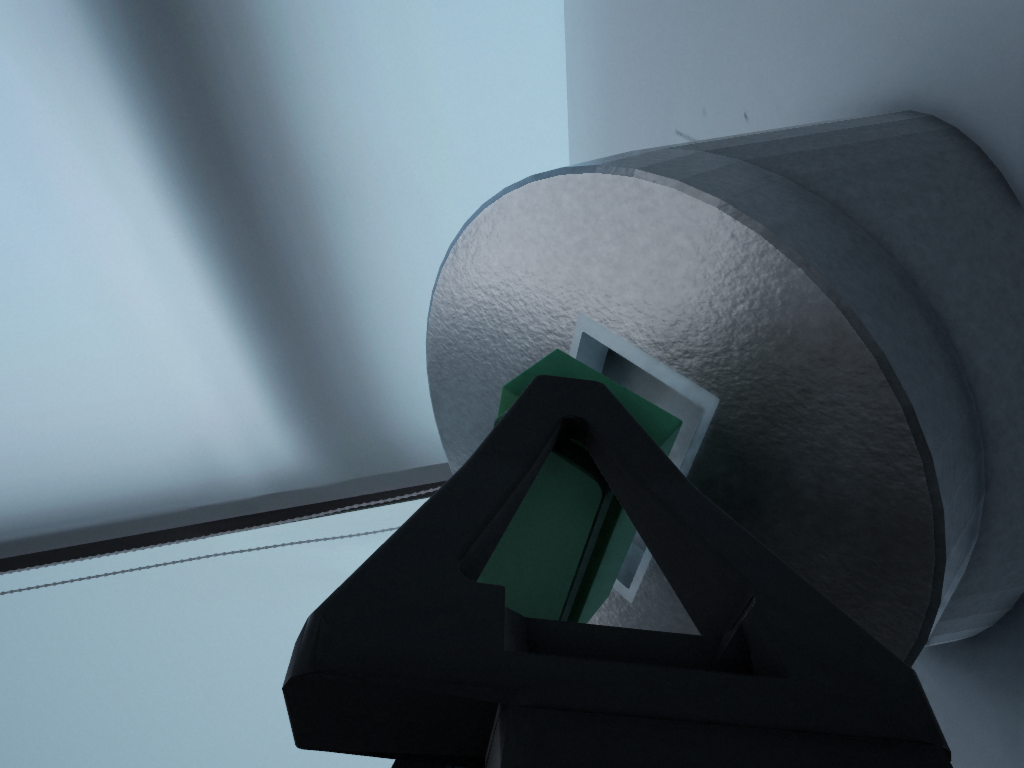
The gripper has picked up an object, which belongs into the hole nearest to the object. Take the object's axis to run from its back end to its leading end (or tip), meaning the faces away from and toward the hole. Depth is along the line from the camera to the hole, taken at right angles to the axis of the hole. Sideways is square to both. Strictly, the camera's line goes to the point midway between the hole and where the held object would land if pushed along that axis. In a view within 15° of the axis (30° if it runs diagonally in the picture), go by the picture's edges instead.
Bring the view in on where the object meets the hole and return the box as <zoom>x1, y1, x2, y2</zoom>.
<zoom>450, 250, 930, 730</zoom>
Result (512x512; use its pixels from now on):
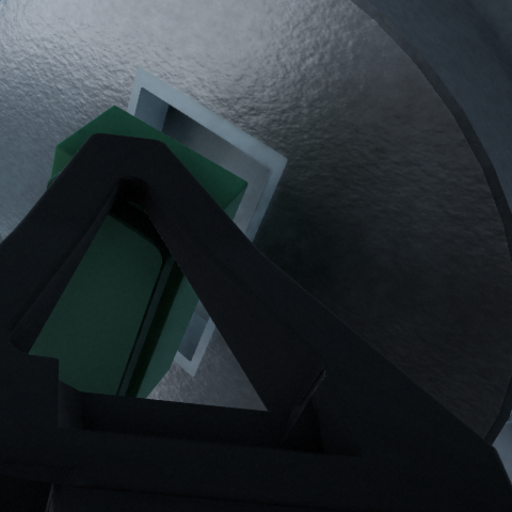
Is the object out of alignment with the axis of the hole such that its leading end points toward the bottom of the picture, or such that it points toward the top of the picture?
up
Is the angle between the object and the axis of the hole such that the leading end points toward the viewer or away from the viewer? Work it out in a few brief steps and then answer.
If it were straight, the object would be seen about 52° from end-on
It's seen about 50° from end-on
Its back end leans 52 - 50 = 2° toward the viewer, so its leading end points away from the viewer
=> away
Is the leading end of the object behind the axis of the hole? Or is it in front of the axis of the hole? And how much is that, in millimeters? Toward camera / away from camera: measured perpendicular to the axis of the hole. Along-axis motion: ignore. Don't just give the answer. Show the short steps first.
Leading end at (144, 248), hole at (167, 233)
Gap along the axis ≈ 15.4 mm
Pushed straight in, it lands at (185, 219)
Its miss has a component of 22.6 px toward the viewer
Scale that way ≈ 2.74 px/mm
Offset = 22.6 / 2.74 = 8.2 mm
=> 8.2 mm in front
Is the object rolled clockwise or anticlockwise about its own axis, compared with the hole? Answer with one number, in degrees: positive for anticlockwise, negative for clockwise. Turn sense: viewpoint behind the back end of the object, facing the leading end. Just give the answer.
-1
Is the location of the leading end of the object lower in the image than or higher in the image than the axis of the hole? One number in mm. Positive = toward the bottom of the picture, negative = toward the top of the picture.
-0.3
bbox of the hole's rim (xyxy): [94, 86, 271, 362]
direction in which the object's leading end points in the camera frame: [0.62, -0.43, 0.66]
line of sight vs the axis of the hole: 49°
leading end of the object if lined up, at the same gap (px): (127, 262)
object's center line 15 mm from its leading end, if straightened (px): (98, 280)
